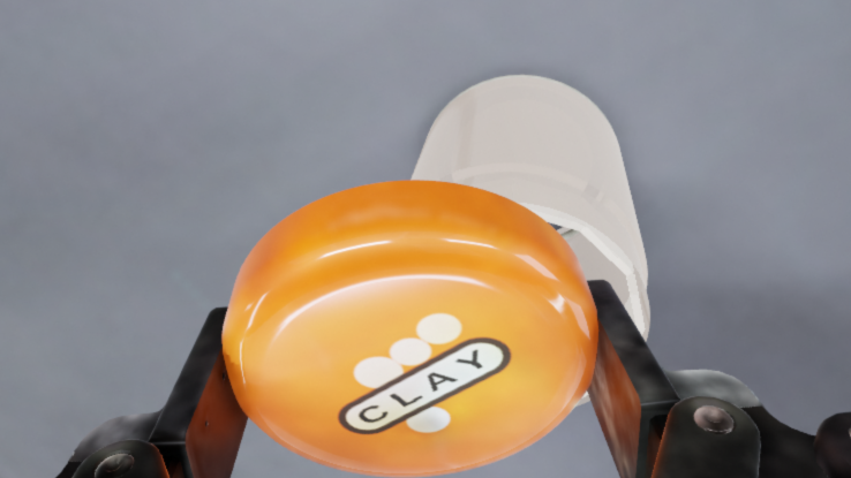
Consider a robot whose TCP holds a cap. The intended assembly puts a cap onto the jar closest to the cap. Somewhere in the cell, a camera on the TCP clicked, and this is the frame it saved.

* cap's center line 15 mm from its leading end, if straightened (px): (396, 373)

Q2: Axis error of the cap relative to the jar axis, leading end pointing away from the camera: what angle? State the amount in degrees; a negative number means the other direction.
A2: -6

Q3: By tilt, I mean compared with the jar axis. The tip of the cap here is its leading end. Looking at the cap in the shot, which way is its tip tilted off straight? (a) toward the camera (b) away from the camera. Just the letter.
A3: a
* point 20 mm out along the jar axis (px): (502, 377)
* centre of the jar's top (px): (507, 318)
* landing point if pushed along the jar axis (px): (430, 251)
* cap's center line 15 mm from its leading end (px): (413, 380)
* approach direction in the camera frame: [0.17, -0.47, 0.87]

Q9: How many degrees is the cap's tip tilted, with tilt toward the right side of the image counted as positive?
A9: -13°
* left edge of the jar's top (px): (380, 294)

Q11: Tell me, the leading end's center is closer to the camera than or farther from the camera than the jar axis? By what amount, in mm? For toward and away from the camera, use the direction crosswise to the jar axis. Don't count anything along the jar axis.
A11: closer, 16 mm

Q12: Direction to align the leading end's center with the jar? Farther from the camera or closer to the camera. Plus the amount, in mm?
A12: farther, 16 mm
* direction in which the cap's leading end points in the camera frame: [-0.04, -0.57, 0.82]
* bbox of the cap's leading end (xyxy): [232, 178, 587, 424]
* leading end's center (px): (411, 320)
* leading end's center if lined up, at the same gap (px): (501, 394)
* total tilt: 14°
